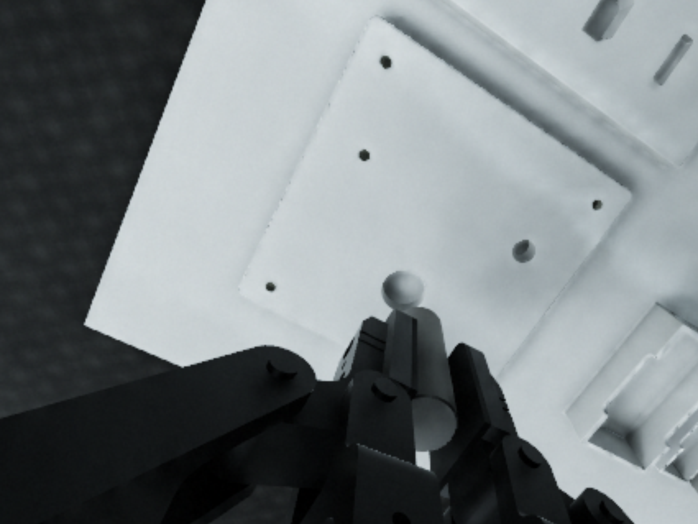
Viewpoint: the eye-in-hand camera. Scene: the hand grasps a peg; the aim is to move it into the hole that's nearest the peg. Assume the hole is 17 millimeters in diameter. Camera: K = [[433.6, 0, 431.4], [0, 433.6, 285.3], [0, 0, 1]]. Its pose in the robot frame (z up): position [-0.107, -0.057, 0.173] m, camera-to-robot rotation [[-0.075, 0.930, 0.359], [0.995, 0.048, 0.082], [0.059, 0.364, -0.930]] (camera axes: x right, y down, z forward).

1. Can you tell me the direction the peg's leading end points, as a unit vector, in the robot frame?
[0.01, 0.00, -1.00]
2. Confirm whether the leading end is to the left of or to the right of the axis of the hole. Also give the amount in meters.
0.005 m right
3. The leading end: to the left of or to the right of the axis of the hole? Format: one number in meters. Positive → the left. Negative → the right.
-0.005
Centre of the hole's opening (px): (403, 291)
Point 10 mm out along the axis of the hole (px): (403, 301)
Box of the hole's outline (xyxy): [381, 270, 425, 311]
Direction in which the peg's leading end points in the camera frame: [-0.06, -0.36, 0.93]
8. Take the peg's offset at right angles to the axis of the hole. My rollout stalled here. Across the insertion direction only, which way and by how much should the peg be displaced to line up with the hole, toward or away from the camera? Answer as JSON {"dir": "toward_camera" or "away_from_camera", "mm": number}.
{"dir": "toward_camera", "mm": 2}
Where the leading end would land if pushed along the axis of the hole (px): (415, 295)
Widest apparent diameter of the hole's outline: 44 px
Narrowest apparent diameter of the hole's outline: 40 px
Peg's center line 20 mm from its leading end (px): (419, 359)
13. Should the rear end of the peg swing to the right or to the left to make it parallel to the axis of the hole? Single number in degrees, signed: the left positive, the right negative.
0
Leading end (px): (417, 328)
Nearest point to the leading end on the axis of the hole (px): (403, 323)
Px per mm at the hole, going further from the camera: 2.4
